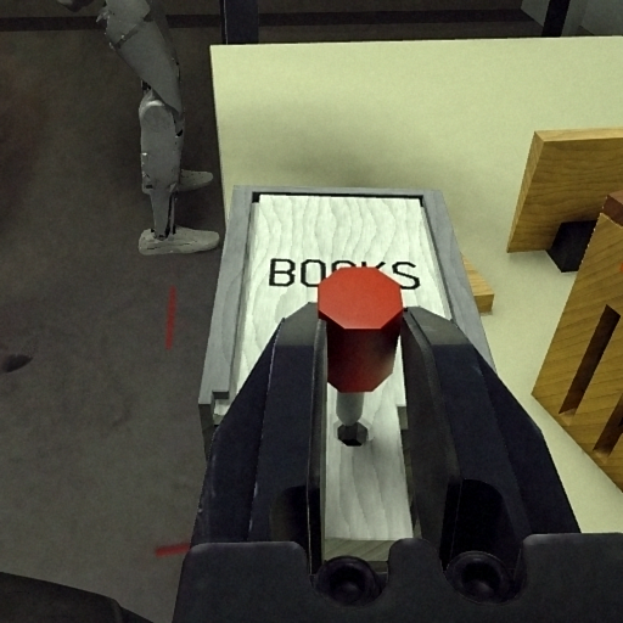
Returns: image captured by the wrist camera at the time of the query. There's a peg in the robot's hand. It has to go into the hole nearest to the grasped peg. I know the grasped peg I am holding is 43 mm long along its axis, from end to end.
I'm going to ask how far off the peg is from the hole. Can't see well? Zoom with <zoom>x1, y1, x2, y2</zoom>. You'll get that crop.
<zoom>270, 320, 430, 480</zoom>
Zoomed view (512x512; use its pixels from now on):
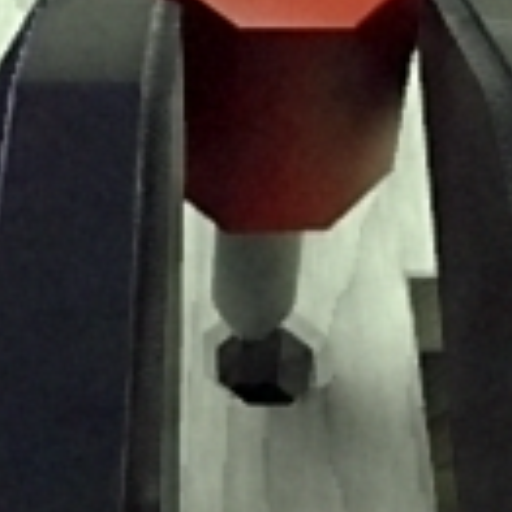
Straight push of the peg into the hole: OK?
Not yet. Tilt the peg's tail end 8° away from the camera, pivoting on its leading end. Shift the peg 1 mm right. Then push it straight in.
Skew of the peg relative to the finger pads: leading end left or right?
left
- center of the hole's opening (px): (266, 356)
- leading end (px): (250, 323)
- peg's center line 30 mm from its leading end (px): (275, 66)
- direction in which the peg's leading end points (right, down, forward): [-0.01, 0.65, 0.76]
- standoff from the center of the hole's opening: 3 mm
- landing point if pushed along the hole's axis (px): (247, 350)
